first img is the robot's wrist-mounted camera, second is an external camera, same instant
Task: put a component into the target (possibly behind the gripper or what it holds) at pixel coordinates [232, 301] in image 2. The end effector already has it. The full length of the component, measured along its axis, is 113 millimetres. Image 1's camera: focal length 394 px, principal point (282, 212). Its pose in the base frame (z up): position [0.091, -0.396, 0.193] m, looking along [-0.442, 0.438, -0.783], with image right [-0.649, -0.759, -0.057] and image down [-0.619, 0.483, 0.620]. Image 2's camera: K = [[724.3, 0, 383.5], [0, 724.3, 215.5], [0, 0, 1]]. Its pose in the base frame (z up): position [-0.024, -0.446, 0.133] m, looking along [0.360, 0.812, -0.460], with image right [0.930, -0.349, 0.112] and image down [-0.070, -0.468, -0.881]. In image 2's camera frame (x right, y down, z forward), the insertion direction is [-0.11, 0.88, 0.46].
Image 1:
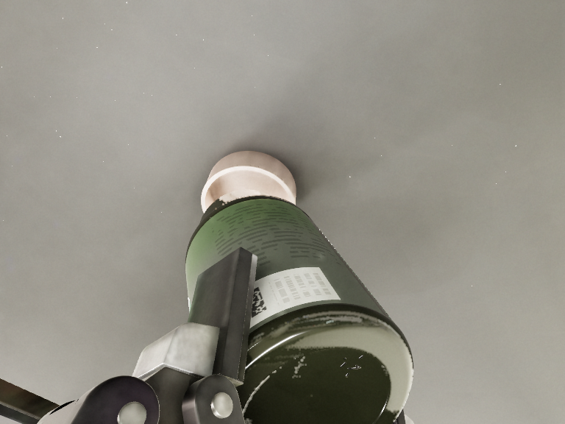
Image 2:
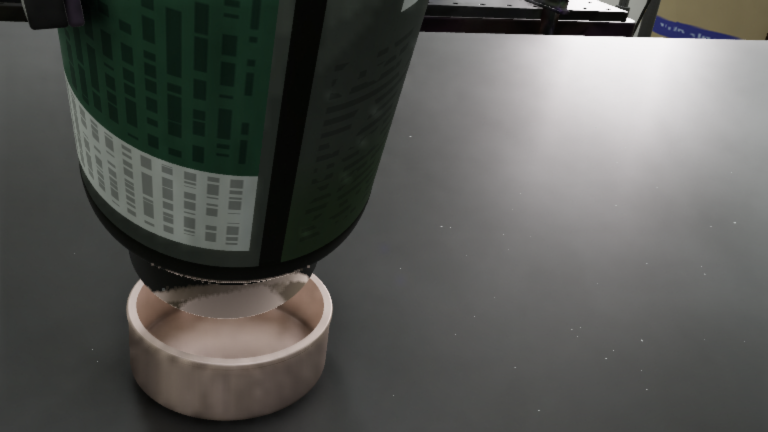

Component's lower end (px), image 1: (243, 231)
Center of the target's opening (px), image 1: (248, 206)
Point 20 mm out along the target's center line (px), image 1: (243, 230)
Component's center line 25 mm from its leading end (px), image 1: (253, 254)
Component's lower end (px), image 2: (226, 238)
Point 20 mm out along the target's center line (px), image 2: (234, 236)
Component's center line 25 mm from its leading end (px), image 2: (231, 173)
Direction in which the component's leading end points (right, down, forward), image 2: [-0.21, 0.62, 0.75]
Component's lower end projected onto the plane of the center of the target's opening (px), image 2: (225, 299)
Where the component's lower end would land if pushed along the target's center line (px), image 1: (248, 209)
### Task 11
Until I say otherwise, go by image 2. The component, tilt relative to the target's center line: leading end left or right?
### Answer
Left
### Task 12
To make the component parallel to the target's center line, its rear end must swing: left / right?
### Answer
Left
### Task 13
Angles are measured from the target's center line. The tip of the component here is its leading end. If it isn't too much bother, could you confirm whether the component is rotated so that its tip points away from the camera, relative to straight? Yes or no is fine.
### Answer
Yes
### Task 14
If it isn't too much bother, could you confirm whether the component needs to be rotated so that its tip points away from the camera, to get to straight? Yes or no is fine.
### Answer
No
